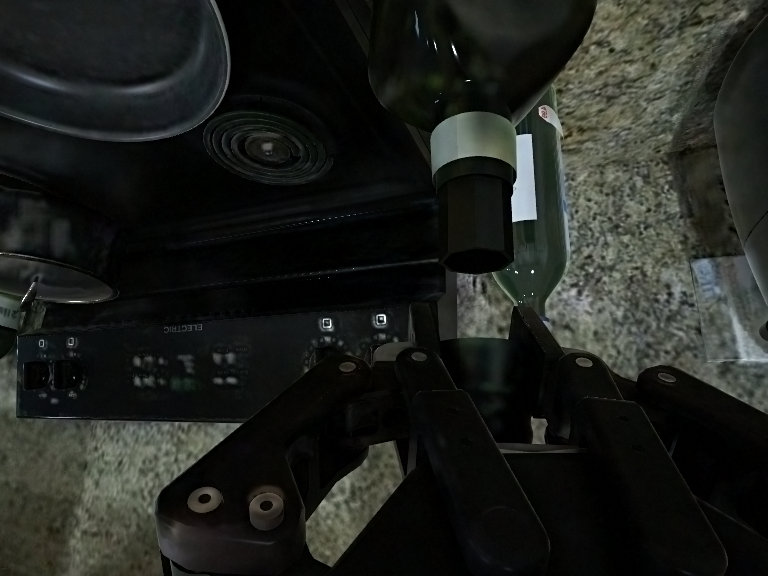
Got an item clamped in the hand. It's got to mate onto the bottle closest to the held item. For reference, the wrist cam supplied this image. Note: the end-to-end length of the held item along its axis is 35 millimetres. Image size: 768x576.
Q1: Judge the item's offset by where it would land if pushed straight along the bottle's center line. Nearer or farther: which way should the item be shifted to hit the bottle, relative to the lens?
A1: Farther
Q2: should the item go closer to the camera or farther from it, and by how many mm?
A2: farther from the camera, 1.7 mm
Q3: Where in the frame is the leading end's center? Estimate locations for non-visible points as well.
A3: (477, 347)
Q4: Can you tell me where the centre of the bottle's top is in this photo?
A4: (475, 261)
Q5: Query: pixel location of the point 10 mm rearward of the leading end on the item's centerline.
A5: (478, 379)
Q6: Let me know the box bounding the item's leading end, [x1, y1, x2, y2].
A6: [429, 337, 527, 356]
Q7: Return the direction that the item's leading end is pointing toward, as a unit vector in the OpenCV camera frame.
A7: [0.03, -0.95, 0.32]
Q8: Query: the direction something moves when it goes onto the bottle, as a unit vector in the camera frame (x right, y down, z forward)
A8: [0.04, -0.95, 0.32]
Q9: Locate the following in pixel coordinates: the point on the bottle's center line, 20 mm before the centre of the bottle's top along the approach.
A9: (476, 318)
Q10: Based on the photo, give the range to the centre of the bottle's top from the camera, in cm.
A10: 16.7 cm
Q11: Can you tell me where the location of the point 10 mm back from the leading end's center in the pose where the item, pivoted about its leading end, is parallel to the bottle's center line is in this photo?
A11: (478, 379)
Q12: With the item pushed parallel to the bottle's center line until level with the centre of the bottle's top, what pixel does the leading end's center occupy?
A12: (475, 260)
